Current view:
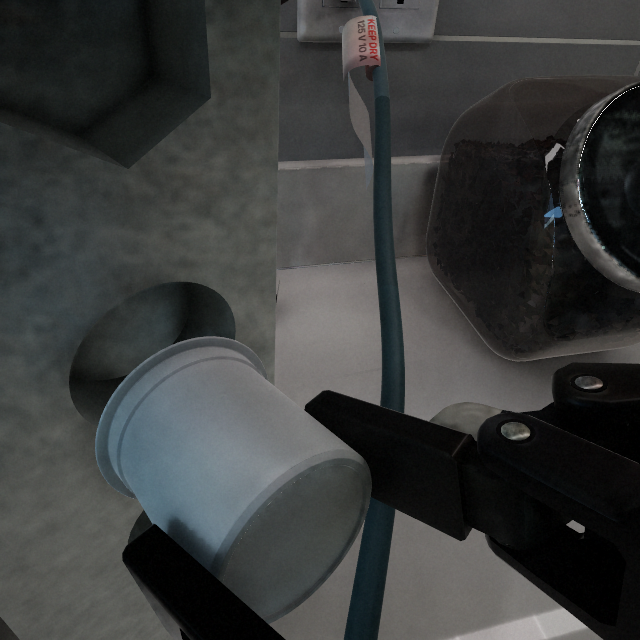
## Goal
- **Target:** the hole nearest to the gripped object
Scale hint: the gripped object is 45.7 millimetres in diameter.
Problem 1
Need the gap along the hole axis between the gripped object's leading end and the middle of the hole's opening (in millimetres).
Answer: 17
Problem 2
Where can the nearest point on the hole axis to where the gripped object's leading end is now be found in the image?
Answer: x=196, y=396
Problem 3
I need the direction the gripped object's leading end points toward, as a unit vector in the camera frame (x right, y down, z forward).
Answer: [-0.64, -0.36, 0.68]
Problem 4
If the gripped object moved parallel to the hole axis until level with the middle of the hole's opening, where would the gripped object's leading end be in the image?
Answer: x=158, y=380
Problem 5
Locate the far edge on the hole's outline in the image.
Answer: x=197, y=401
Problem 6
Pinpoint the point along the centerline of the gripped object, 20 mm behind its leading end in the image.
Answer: x=230, y=463
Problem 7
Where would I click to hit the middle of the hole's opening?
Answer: x=162, y=360
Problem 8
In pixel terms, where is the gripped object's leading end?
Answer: x=190, y=418
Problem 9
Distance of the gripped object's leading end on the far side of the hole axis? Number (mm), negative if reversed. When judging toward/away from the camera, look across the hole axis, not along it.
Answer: +5
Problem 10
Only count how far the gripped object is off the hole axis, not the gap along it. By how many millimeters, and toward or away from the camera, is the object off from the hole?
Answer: 5 mm away from the camera.
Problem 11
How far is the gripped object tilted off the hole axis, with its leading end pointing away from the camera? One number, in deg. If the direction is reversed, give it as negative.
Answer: +10
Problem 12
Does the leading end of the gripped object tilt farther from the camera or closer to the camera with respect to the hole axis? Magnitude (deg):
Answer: 10 degrees farther
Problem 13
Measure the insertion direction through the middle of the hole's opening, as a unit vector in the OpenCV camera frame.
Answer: [-0.68, -0.48, 0.56]
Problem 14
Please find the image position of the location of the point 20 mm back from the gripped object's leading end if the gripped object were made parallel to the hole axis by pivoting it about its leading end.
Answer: x=235, y=470
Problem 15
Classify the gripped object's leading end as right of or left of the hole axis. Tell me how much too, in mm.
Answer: 4 mm left
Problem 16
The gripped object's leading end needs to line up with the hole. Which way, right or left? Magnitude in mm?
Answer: 4 mm right
